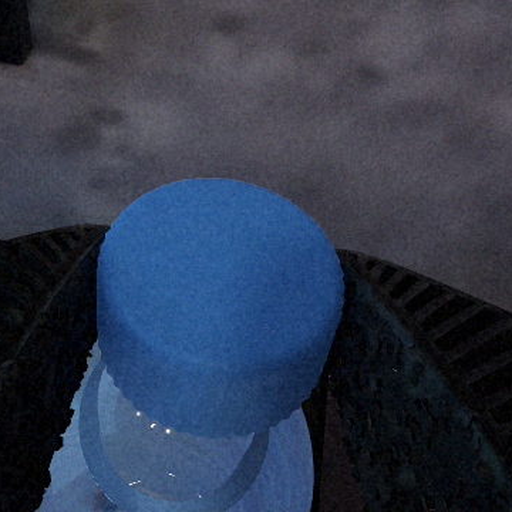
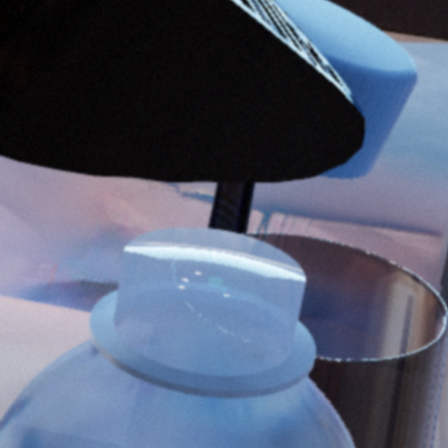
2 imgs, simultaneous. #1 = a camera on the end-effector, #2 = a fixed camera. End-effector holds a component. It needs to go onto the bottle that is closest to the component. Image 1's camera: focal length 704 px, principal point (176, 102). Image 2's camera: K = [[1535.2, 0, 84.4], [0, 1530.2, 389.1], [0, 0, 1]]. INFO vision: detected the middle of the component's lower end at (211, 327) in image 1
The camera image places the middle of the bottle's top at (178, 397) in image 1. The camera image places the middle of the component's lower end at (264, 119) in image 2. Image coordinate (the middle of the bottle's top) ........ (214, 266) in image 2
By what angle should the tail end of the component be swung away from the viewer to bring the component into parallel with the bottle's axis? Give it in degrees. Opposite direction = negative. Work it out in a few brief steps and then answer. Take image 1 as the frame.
Bottom at (211, 327)
10 mm back along its center line: (218, 279)
If it were straight, that would be at (219, 296)
The difference has a component of 17.8 px away from the viewer
At about 7.55 px/mm, that's 17.8 / 7.55 = 2.4 mm
Its tail end leans asin(2.4 / 10) = 14° that way, so its bottom points toward the viewer
=> -14
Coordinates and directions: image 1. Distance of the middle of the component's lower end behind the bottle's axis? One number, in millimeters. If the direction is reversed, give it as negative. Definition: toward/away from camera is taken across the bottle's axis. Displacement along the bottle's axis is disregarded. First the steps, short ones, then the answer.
Image 1: bottom at (211, 327), bottle at (178, 397)
Image 2: bottom at (264, 119), bottle at (214, 266)
Let g be the gap along the axis, d the offset away from image 1's camera, and s the offset to the right in image 1
s ≈ 2.2 mm
In image 1 it looks 9.4 mm out along the axis: 0.28 g + 0.96 d - 0.03 s = 9.4
In image 2 it looks 19.5 mm out along the axis: 0.91 g - 0.03 d - 0.42 s = 19.5
Solving: g = 22.6 mm, d = 3.3 mm
=> 3.3
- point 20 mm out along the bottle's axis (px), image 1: (188, 353)
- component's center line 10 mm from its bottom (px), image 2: (297, 48)
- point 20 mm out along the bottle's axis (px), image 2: (238, 128)
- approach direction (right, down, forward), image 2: [-0.11, 0.86, 0.50]
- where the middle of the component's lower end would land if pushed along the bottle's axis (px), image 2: (235, 277)
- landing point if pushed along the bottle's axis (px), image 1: (197, 380)
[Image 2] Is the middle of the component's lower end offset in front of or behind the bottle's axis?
in front
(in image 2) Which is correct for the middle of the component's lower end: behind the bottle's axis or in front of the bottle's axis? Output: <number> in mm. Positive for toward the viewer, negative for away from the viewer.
2.4
